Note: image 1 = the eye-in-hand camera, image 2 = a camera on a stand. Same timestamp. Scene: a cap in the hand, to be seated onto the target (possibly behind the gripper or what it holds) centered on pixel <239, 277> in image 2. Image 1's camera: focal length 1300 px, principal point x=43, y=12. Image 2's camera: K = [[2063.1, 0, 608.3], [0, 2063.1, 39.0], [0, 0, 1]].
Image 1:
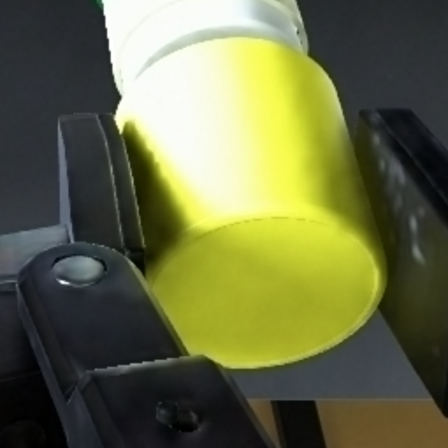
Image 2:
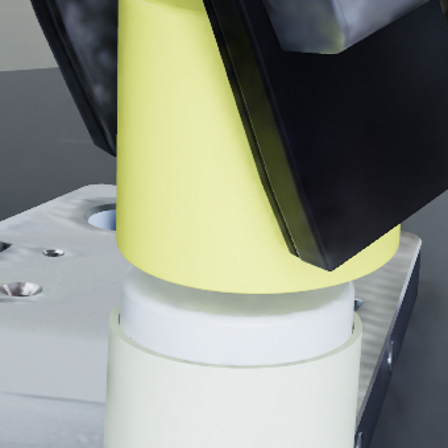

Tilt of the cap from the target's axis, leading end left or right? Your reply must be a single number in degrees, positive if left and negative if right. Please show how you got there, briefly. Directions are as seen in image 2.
Leading end at x=259, y=238
10 mm back along its center line: x=261, y=151
If it were straight, that would be at x=264, y=150
The difference has a component of 3.5 px left
At about 9.42 px/mm, that's 3.5 / 9.42 = 0.4 mm
Its back end leans asin(0.4 / 10) = 2° that way, so its leading end points right
Final answer: -2
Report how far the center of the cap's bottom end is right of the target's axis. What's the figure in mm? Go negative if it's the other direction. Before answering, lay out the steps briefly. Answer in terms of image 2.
Leading end at x=259, y=238, target at x=239, y=277
Gap along the axis ≈ 3.7 mm
Pushed straight on, it lands at x=257, y=270
Its miss has a component of 17.0 px right
Scale that way ≈ 9.34 px/mm
Offset = 17.0 / 9.34 = 1.8 mm
Final answer: +1.8
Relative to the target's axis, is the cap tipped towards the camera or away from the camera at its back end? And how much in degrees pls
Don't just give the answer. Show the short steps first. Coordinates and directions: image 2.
Leading end at x=259, y=238
10 mm back along its center line: x=261, y=151
If it were straight, that would be at x=264, y=150
The difference has a component of 1.6 px towards the camera
At about 2.61 px/mm, that's 1.6 / 2.61 = 0.6 mm
Its back end leans asin(0.6 / 10) = 3° that way, so its leading end points away from the camera
Final answer: 3° towards
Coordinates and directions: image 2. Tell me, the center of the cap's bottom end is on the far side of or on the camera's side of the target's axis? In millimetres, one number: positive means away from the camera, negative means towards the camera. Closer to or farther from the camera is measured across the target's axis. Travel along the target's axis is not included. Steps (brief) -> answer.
Image 2: leading end at x=259, y=238, target at x=239, y=277
Image 1: leading end at x=225, y=122, target at x=216, y=88
Let g be the gap along the axis, d the offset away from image 2's camera, and s the offset to the right in image 2
s ≈ 1.8 mm
In image 2 it looks 4.3 mm out along the axis: 0.94 g + 0.34 d = 4.3
In image 1 it looks 0.2 mm across the axis (right is positive): 0.64 d - 0.77 s = 0.2
Solving: g = 3.7 mm, d = 2.5 mm
Final answer: +2.5
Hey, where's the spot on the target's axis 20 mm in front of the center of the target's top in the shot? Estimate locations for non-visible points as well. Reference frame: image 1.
x=243, y=205
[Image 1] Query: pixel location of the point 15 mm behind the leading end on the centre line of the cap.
x=243, y=206
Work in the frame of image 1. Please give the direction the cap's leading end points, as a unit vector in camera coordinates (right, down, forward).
[-0.04, -0.63, 0.77]
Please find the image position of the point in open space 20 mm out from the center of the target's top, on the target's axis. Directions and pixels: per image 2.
x=250, y=98
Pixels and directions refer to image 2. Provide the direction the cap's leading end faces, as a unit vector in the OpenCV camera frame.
[-0.07, 0.96, 0.28]
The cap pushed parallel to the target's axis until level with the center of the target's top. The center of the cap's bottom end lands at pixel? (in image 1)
x=221, y=102
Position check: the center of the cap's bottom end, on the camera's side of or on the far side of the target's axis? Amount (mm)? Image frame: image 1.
3.0 mm to the far side
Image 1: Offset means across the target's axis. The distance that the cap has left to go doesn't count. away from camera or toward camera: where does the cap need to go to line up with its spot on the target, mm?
toward camera, 3.0 mm
